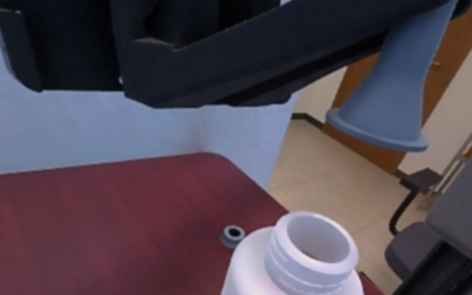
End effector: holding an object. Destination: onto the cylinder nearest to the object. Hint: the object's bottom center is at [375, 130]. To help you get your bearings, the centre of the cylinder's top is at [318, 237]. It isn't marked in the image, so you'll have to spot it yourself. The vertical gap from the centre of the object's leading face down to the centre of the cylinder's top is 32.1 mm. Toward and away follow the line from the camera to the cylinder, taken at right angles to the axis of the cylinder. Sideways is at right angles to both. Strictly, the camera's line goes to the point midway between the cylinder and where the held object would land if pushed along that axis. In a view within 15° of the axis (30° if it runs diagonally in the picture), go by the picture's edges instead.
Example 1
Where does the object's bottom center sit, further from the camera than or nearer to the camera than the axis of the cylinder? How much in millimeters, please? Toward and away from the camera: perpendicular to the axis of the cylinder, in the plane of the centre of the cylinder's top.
Further, 1 mm
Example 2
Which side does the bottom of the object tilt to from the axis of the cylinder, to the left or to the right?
Right
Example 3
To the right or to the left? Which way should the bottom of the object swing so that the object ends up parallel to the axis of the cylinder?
Left
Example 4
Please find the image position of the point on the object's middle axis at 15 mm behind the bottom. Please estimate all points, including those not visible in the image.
[407, 52]
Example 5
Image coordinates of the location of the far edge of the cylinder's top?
[329, 217]
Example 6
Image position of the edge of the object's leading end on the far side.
[379, 120]
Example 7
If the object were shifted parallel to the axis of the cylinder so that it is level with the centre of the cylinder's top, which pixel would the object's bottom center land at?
[319, 236]
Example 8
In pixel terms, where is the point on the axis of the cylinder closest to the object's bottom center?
[374, 130]
